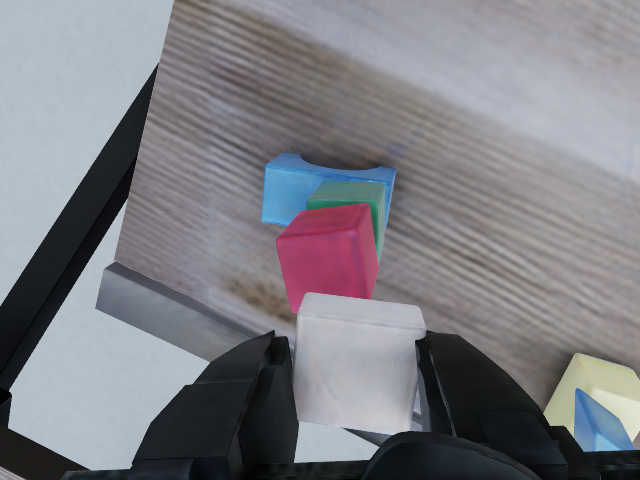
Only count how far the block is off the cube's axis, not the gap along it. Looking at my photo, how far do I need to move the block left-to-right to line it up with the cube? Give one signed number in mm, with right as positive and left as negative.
-17.6 mm

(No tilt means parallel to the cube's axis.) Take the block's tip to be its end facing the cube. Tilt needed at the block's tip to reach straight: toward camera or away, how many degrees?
Toward, 11°

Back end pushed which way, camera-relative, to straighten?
Away from the camera.

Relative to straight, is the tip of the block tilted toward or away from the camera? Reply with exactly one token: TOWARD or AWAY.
AWAY

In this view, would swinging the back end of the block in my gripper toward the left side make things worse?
No

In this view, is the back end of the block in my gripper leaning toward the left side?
No

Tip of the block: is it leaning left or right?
Left.

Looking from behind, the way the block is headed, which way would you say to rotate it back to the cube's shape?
Counterclockwise.

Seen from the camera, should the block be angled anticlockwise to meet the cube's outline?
Yes

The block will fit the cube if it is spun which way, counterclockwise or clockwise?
counterclockwise
